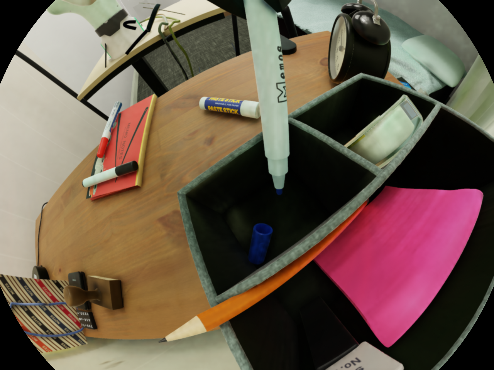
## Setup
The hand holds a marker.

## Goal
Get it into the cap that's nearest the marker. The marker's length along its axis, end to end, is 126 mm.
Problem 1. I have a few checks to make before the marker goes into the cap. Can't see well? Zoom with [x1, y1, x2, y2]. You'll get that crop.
[220, 140, 340, 260]
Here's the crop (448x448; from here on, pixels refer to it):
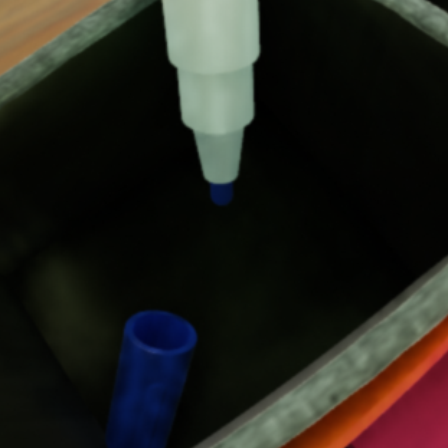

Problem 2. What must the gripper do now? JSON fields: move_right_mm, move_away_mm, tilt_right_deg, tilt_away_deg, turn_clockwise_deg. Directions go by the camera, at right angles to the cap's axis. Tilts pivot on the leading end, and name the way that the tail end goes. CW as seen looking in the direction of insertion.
{"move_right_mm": -5.6, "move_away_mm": 2.2, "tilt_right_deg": 13, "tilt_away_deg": 14, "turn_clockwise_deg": 0}

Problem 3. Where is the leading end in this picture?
[222, 200]

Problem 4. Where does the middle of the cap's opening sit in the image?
[161, 331]

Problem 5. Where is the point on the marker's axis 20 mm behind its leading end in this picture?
[217, 104]

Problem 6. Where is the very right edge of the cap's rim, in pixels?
[190, 338]

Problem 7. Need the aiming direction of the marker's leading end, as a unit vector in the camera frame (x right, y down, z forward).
[0.14, 0.82, 0.55]

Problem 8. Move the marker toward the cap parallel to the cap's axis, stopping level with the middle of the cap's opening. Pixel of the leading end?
[186, 343]

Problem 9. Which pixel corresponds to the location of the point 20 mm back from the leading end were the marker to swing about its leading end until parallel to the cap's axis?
[245, 96]
